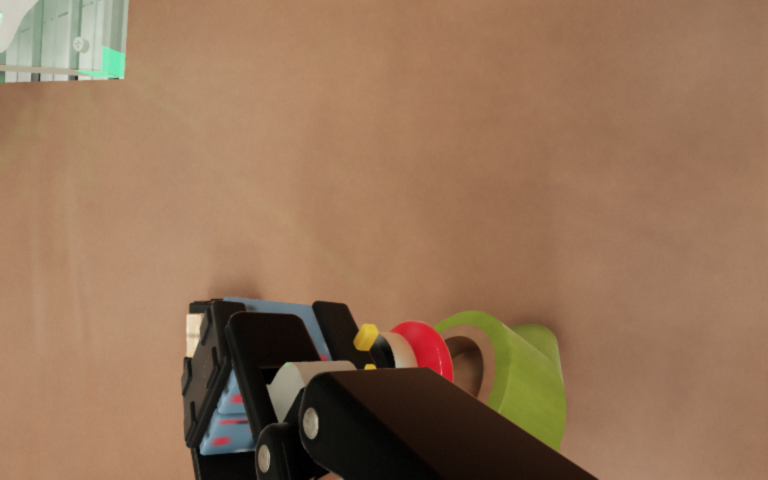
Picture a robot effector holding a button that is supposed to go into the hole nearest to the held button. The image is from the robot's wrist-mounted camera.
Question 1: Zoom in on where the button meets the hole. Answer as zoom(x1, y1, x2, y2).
zoom(80, 50, 510, 480)
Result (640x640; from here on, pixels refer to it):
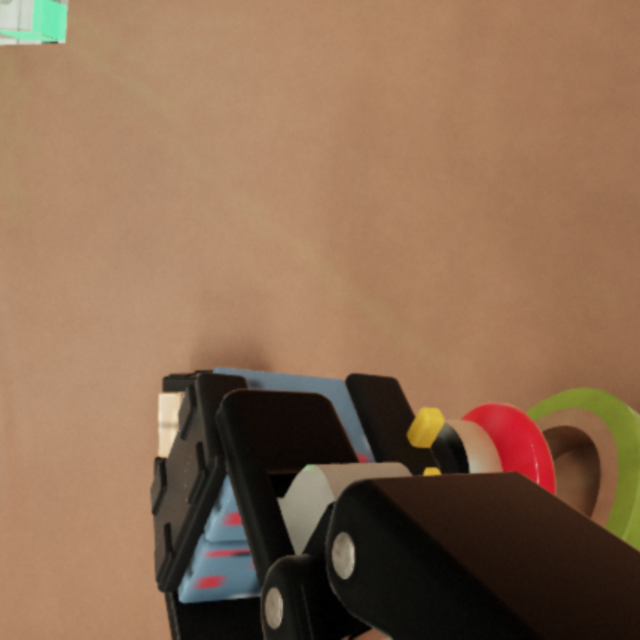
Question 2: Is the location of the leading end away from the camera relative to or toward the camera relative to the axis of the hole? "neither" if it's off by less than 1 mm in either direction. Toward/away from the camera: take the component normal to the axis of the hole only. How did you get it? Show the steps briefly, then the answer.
Leading end at x=509, y=483, hole at x=535, y=500
Gap along the axis ≈ 9.3 mm
Pushed straight in, it lands at x=534, y=500
Its miss has a component of 1.2 px away from the camera
Scale that way ≈ 2.32 px/mm
Offset = 1.2 / 2.32 = 0.5 mm
=> neither
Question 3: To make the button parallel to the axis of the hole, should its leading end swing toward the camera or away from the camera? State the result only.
toward
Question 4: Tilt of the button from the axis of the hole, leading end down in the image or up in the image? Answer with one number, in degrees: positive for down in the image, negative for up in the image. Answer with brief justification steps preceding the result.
Leading end at x=509, y=483
50 mm back along its center line: x=328, y=482
If it were straight, that would be at x=352, y=381
The difference has a component of 94.9 px down in the image
At about 4.66 px/mm, that's 94.9 / 4.66 = 20.4 mm
Its rear end leans asin(20.4 / 50) = 24° that way, so its leading end points up in the image
=> -24
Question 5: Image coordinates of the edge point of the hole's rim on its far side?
x=497, y=476
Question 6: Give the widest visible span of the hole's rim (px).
174 px
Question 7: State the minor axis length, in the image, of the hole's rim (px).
102 px
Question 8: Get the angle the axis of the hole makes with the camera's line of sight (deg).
55 deg
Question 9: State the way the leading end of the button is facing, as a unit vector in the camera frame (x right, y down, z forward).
[0.82, 0.17, 0.55]
